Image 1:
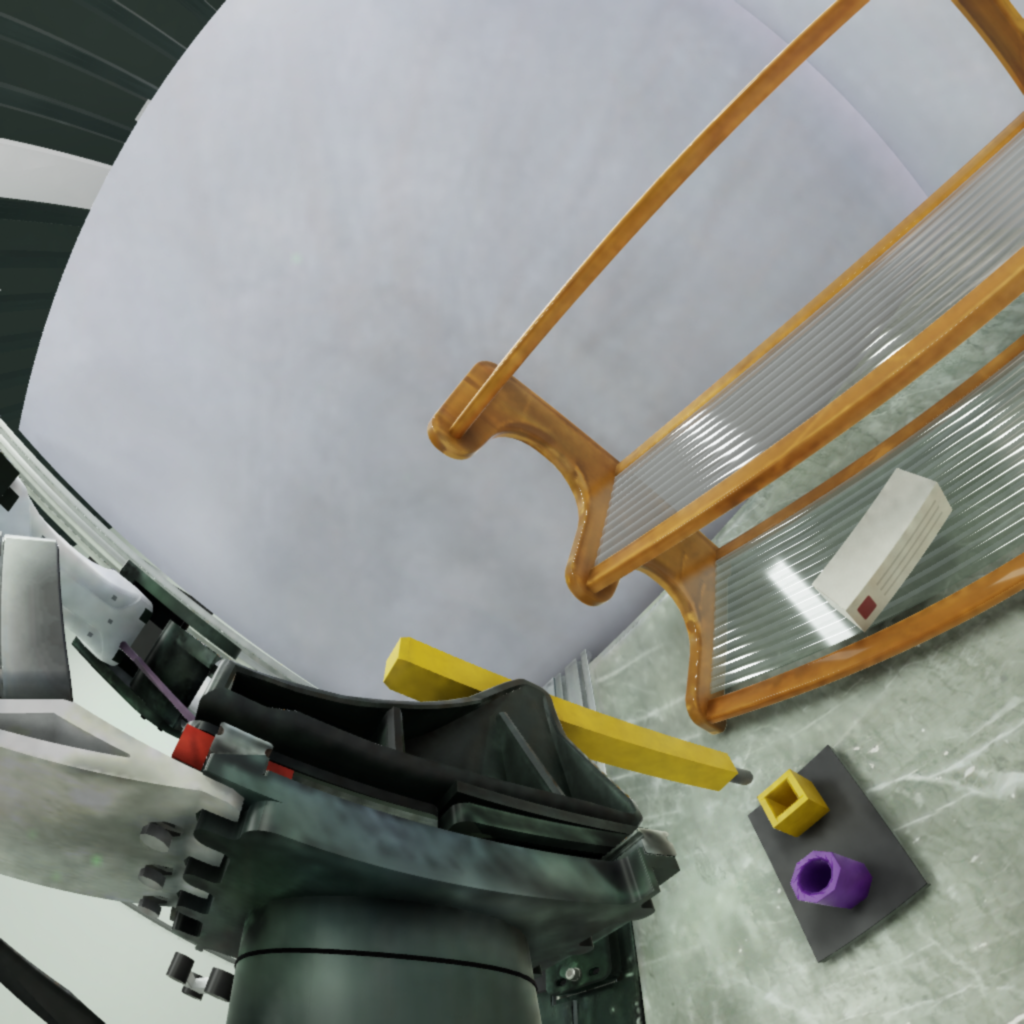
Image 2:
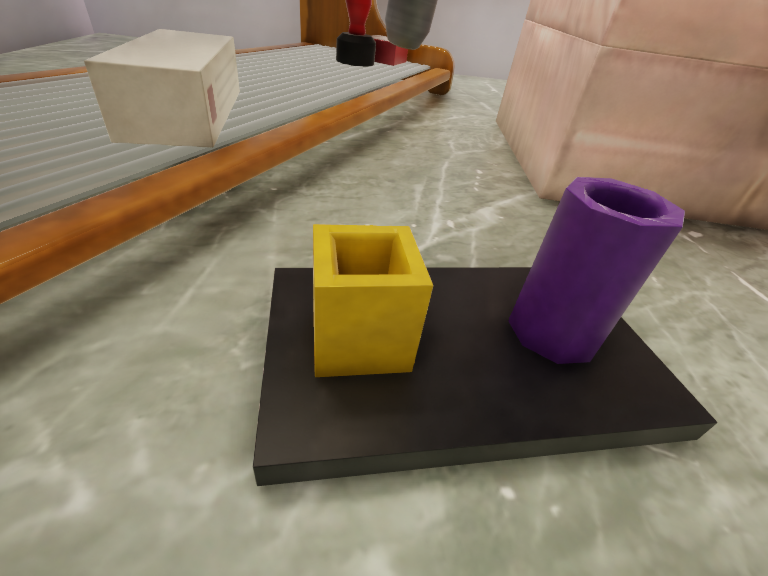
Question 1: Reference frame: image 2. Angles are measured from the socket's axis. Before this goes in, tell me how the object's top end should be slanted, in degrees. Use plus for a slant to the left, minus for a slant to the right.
+7°
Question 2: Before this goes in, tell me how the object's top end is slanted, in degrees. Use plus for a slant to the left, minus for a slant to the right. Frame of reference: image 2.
-7°
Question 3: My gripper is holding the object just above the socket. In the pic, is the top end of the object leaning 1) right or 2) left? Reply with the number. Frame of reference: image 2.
1
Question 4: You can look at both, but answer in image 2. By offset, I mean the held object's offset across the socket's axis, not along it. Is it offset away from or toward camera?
Away
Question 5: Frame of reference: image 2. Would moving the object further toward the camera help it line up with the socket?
Yes
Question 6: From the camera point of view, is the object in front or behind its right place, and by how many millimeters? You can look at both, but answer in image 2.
Behind, 3 mm
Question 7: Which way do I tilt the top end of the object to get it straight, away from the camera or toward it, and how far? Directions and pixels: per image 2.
Away from the camera, 6 degrees
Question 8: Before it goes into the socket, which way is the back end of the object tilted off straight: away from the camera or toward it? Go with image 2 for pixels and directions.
The back end is tilted 6° toward the camera.
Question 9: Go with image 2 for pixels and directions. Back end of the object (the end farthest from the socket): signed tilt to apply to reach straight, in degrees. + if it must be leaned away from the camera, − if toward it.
6°
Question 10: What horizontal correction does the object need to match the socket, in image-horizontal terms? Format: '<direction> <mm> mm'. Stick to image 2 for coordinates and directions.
left 2 mm
